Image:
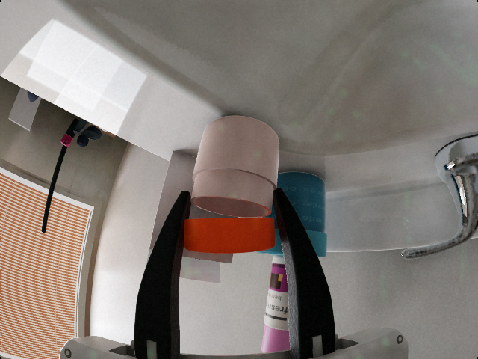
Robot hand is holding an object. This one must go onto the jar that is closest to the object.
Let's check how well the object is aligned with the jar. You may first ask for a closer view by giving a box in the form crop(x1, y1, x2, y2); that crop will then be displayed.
crop(170, 170, 310, 310)
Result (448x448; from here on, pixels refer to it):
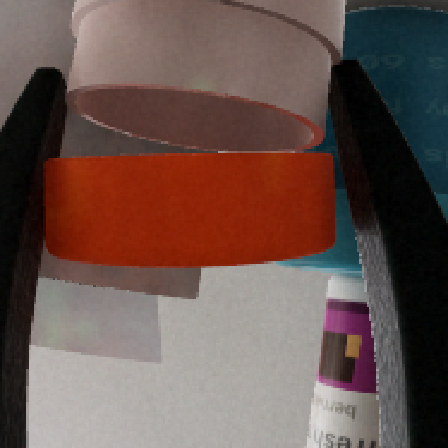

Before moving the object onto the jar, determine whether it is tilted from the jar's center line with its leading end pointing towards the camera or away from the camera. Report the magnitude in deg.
7 degrees towards

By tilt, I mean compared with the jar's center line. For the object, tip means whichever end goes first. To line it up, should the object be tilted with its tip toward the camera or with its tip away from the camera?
Tilt it 7° with its tip away from the camera.

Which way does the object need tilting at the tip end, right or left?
Right
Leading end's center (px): (188,160)
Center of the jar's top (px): (193,124)
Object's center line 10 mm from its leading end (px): (190,212)
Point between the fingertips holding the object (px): (187,97)
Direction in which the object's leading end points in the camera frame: [-0.03, -0.97, 0.23]
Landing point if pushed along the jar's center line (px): (193,125)
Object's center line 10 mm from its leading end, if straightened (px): (181,211)
